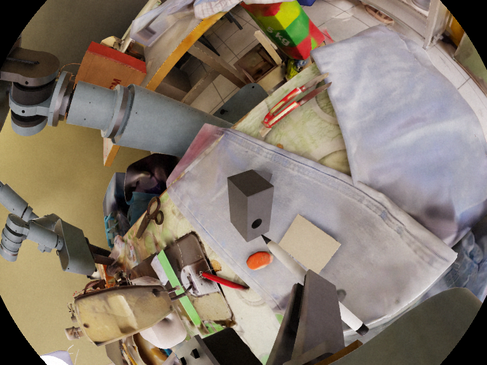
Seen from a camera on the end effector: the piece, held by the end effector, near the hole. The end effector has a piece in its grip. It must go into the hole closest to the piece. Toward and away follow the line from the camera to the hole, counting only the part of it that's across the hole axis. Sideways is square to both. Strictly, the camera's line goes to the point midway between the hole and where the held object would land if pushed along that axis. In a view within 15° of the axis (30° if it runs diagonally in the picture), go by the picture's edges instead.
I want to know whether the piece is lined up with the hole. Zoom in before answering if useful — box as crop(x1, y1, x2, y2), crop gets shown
crop(210, 200, 310, 300)
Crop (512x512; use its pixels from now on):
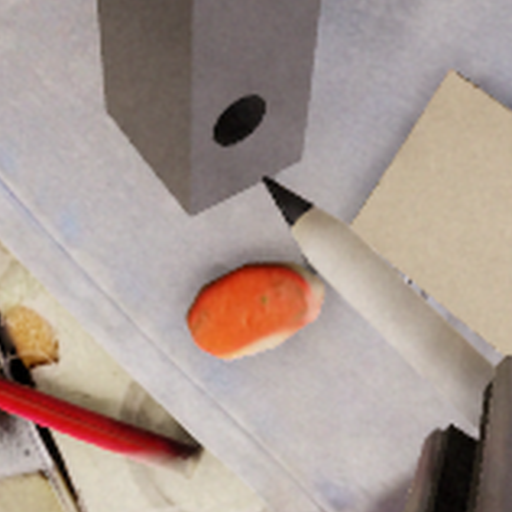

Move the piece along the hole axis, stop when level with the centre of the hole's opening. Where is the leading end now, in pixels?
(224, 133)

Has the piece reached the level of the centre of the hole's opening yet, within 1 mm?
no

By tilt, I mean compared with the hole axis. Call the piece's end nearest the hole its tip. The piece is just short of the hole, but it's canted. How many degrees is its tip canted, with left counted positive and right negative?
+2°

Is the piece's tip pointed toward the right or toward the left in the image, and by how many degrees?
Toward the left, 2°

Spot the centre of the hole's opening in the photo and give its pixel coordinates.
(239, 120)

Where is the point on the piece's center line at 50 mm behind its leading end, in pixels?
(453, 366)

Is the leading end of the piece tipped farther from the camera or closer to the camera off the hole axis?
closer

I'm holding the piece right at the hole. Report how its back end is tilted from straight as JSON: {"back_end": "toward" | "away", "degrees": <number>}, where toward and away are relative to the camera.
{"back_end": "away", "degrees": 9}

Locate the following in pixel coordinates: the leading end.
(262, 176)

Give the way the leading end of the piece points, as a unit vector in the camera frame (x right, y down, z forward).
[-0.61, -0.54, 0.58]
